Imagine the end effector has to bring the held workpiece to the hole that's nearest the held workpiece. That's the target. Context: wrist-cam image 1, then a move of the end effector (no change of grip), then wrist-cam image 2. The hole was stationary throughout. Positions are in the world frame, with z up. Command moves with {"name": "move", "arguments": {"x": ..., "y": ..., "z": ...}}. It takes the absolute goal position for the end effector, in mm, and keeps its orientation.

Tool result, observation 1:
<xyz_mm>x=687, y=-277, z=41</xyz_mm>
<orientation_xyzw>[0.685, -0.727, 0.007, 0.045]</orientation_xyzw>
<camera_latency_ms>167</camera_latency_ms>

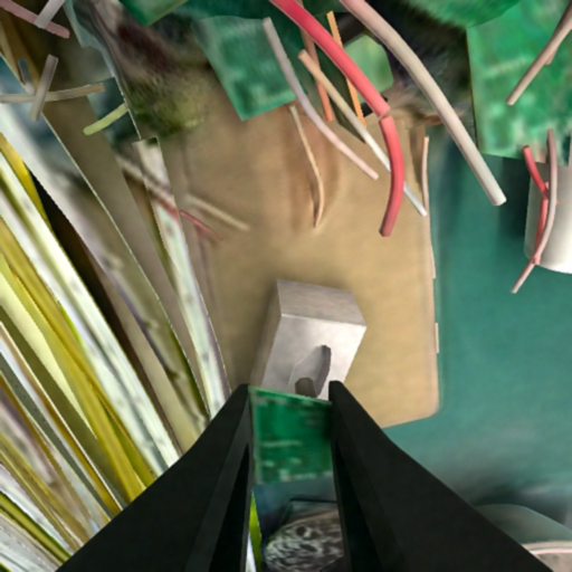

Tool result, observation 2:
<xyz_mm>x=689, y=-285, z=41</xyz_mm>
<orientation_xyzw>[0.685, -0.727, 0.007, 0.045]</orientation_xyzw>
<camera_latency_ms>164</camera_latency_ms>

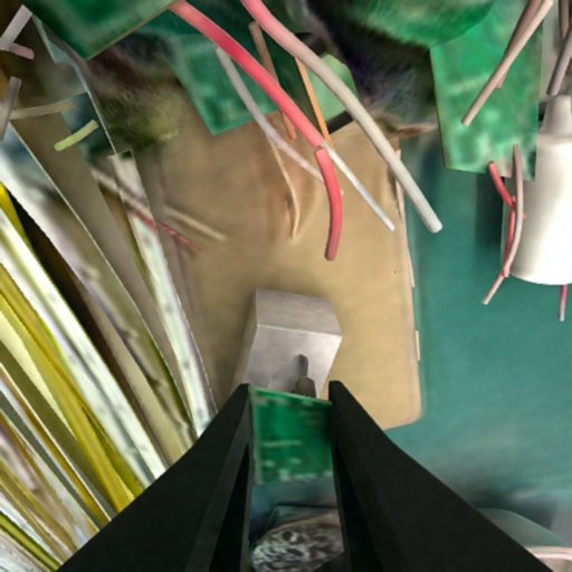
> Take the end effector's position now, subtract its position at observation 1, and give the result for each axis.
x=2, y=-8, z=0
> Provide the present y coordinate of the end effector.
-285 mm
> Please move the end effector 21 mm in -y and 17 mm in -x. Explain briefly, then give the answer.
Now at x=689, y=-285, z=41
Move by x=-17, y=-21, z=0
x: 689 - 17 = 672
y: -285 - 21 = -306
z: 41 + 0 = 41
=> {"name": "move", "arguments": {"x": 672, "y": -306, "z": 41}}
